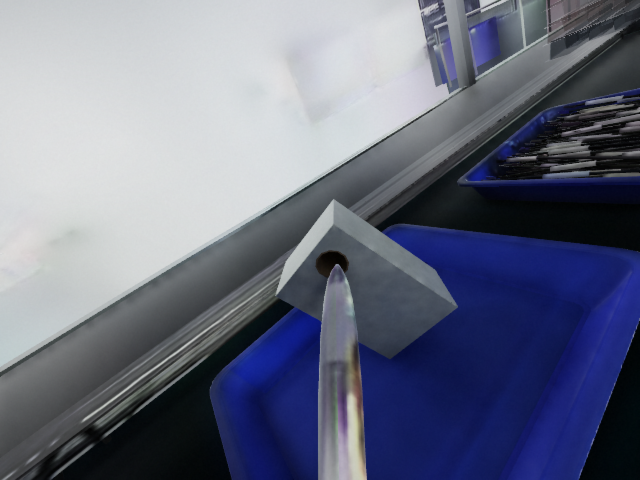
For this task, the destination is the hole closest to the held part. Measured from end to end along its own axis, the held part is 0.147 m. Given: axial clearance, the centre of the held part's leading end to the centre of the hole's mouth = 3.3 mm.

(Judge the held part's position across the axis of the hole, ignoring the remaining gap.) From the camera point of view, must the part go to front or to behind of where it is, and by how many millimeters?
To behind, 2 mm

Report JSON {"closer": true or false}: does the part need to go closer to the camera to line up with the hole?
{"closer": false}

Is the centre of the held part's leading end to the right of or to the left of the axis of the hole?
right

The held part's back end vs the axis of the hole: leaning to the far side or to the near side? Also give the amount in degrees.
3° to the far side

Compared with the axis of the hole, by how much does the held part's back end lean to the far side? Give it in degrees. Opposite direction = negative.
3

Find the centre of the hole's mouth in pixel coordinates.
(332, 264)

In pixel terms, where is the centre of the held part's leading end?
(337, 265)

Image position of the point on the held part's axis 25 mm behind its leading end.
(338, 298)

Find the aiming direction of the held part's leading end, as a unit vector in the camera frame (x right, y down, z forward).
[0.04, -0.51, 0.86]

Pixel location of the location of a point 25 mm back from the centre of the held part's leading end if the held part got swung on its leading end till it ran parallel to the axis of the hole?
(337, 295)

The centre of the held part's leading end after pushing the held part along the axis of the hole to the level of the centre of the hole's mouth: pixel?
(337, 262)
